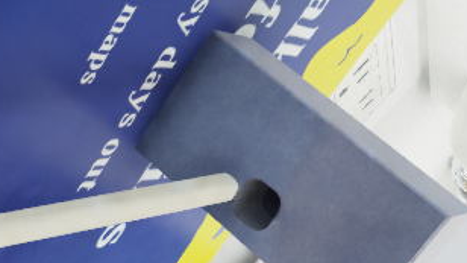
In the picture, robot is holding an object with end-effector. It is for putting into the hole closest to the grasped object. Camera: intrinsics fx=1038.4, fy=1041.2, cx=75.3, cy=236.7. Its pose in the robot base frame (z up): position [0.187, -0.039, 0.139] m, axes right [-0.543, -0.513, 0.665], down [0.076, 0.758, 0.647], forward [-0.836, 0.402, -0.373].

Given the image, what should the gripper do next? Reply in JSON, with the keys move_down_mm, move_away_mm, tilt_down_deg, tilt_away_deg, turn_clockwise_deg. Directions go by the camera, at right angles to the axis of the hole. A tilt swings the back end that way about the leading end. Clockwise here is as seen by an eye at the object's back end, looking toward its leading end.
{"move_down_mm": 4.5, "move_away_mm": -2.7, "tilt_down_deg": -3, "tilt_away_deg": -10, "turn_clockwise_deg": 0}
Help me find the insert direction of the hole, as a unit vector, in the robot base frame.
[-1.00, 0.00, 0.00]
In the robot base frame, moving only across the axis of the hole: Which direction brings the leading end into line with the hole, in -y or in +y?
+y
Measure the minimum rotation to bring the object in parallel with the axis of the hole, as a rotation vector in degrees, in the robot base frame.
[0, -5, -9]
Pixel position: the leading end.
[227, 186]
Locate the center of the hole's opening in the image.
[256, 204]
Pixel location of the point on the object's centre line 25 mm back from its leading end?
[154, 200]
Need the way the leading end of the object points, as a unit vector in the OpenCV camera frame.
[0.67, -0.14, 0.73]
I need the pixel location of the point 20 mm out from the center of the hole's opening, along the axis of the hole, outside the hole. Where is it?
[216, 209]
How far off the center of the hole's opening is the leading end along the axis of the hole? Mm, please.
8 mm
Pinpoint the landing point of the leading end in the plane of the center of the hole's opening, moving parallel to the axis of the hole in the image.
[242, 185]
